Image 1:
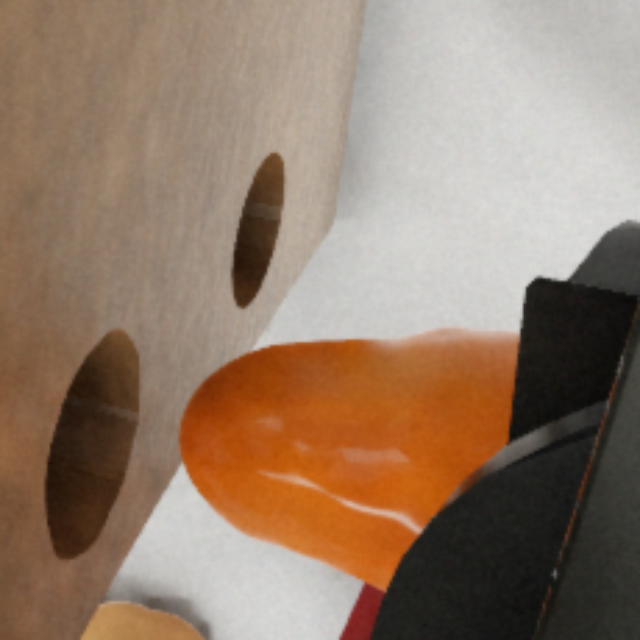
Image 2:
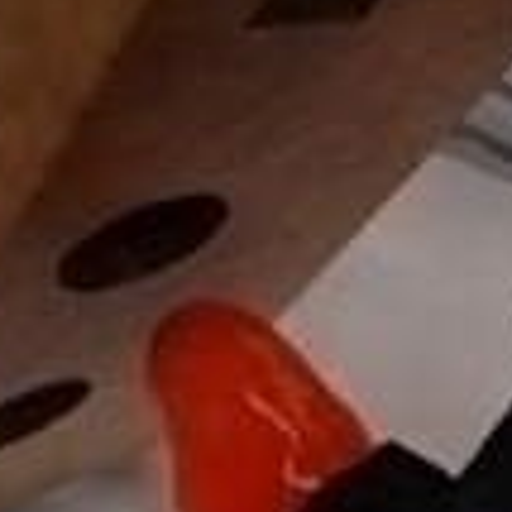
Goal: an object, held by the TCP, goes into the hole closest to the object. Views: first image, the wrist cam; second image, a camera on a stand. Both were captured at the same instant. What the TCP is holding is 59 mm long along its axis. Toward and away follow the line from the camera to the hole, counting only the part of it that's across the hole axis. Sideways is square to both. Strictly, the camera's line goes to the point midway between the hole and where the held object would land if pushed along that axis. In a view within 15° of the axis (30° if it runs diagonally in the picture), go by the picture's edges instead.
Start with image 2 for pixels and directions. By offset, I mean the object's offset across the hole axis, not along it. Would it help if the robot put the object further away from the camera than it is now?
No

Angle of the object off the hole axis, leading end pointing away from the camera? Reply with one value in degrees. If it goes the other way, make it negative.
-6

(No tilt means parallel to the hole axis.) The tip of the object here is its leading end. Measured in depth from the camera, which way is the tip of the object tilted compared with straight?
Toward the camera

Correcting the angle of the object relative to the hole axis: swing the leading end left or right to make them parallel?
left

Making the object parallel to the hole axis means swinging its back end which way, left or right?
right
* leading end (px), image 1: (180, 425)
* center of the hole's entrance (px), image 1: (95, 445)
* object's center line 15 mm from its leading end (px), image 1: (359, 456)
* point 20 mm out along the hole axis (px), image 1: (328, 504)
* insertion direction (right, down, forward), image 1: [-0.97, -0.23, -0.03]
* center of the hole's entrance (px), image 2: (147, 242)
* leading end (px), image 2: (185, 304)
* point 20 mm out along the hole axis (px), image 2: (264, 399)
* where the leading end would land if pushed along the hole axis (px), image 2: (148, 255)
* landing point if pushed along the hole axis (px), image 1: (111, 408)

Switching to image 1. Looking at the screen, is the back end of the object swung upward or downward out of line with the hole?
upward

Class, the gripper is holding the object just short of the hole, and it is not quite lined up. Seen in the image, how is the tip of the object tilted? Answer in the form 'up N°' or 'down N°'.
down 4°
